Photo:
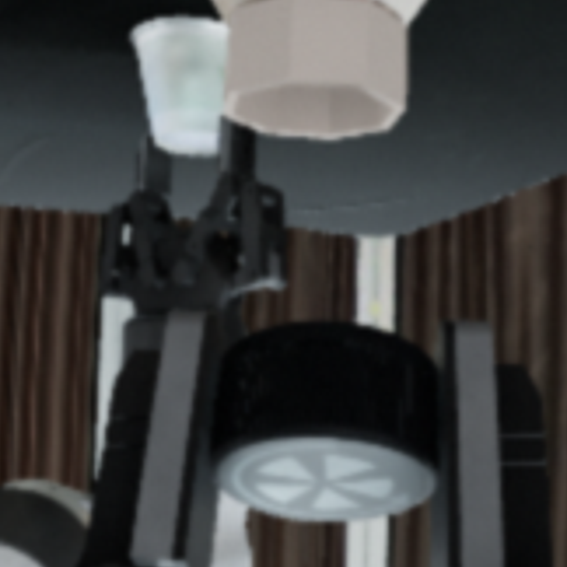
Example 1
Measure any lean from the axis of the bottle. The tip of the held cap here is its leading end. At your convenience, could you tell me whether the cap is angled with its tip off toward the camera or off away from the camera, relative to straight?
Away
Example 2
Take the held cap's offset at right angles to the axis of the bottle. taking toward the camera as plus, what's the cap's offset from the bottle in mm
-10 mm
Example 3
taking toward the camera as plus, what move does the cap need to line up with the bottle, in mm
+10 mm
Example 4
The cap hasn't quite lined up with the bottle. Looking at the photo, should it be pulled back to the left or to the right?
It should be pulled back to the left.
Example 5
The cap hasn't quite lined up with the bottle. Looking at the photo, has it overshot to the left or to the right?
It has overshot to the right.
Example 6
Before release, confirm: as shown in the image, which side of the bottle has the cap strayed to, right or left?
Right
